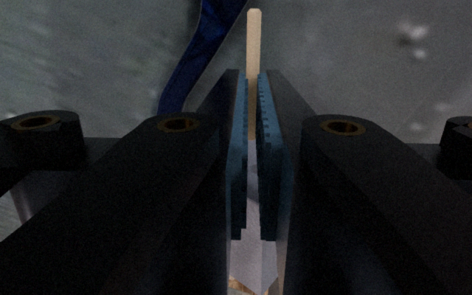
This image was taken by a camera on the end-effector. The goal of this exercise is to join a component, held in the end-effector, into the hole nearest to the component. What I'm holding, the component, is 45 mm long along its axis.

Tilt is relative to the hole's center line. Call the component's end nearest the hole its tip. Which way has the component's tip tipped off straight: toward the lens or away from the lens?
Toward the lens, by 5°.
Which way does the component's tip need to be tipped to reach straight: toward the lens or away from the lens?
Away from the lens, by 5°.
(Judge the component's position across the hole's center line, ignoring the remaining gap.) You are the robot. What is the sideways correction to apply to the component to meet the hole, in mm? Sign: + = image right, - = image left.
+2.7 mm
